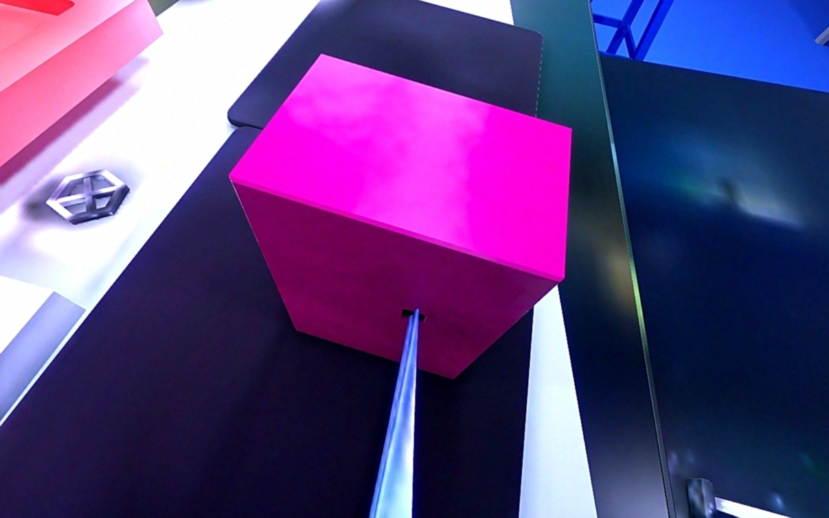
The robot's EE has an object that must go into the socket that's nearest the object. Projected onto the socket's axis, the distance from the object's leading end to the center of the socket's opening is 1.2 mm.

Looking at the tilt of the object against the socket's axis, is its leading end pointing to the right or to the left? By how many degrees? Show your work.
Leading end at (414, 313)
30 mm back along its center line: (397, 457)
If it were straight, that would be at (373, 454)
The difference has a component of 23.7 px to the right
At about 5.4 px/mm, that's 23.7 / 5.4 = 4.4 mm
Its rear end leans asin(4.4 / 30) = 8° that way, so its leading end points to the left
Answer: Left, 8°

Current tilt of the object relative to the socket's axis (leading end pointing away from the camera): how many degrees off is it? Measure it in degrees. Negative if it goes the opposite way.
7

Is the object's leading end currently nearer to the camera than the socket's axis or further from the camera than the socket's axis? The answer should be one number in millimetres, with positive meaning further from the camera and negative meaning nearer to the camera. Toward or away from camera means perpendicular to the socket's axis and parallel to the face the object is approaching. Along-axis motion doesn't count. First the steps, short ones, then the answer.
Leading end at (414, 313), socket at (413, 317)
Gap along the axis ≈ 1.2 mm
Pushed straight in, it lands at (415, 308)
Its miss has a component of 9.1 px nearer to the camera
Scale that way ≈ 1.64 px/mm
Offset = 9.1 / 1.64 = 5.5 mm
Answer: -5.5
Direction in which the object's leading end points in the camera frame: [0.10, -0.78, 0.62]
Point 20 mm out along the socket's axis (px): (389, 399)
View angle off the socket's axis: 68°
